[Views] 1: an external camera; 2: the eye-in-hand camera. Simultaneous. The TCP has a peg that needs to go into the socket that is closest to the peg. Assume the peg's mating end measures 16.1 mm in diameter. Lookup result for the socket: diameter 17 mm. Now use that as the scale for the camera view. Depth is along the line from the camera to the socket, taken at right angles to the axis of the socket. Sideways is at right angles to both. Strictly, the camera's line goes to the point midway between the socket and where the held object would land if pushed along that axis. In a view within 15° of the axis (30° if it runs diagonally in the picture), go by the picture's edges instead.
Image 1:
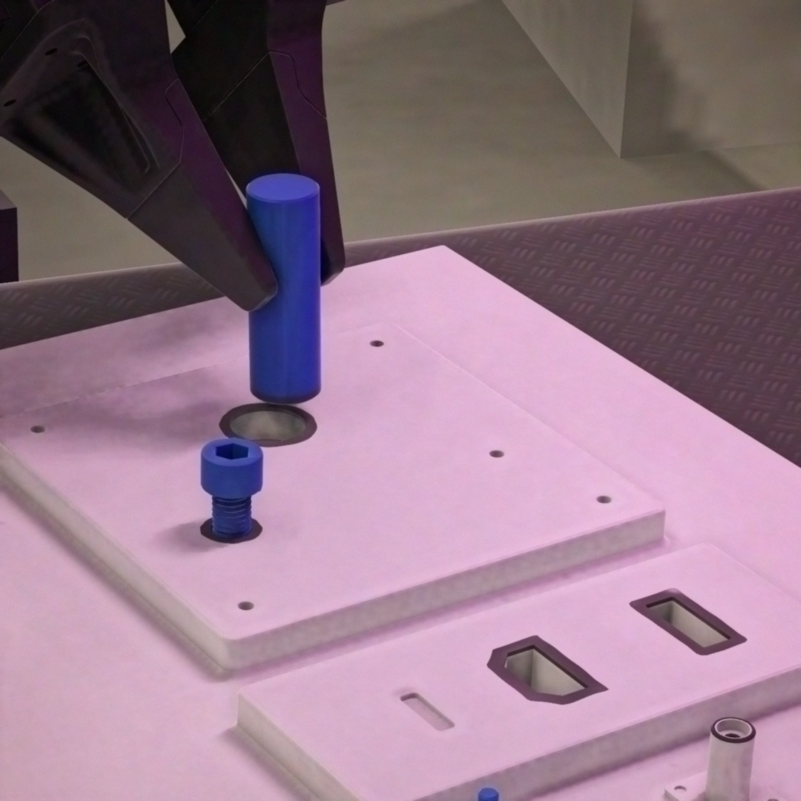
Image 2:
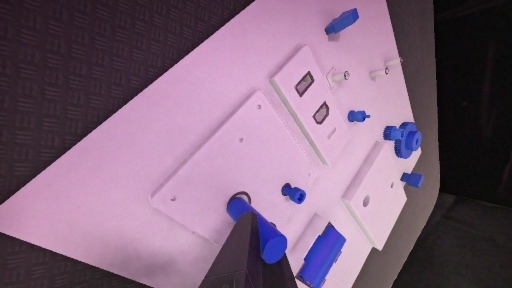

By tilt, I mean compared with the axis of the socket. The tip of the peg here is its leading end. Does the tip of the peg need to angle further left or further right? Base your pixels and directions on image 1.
Further left
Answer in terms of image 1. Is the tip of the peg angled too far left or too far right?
Too far right
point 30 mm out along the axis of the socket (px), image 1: [269, 303]
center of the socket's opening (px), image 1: [267, 424]
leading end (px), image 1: [285, 390]
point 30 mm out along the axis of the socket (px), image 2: [259, 223]
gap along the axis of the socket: 6 mm
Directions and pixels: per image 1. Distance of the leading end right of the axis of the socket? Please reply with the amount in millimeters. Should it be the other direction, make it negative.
4
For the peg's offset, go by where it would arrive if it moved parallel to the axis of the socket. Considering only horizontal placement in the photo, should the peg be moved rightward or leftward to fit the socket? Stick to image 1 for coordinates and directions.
It should be moved leftward.
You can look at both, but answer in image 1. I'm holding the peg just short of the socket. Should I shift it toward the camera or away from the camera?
I should shift it toward the camera.
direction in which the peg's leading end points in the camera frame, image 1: [-0.01, 0.89, 0.45]
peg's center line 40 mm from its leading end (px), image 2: [265, 238]
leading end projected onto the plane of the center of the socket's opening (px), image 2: [232, 203]
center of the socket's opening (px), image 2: [239, 204]
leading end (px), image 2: [236, 206]
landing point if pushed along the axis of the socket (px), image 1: [285, 414]
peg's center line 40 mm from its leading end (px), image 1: [283, 227]
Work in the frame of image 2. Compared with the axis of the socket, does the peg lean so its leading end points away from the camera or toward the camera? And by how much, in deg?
toward, 1.4 degrees
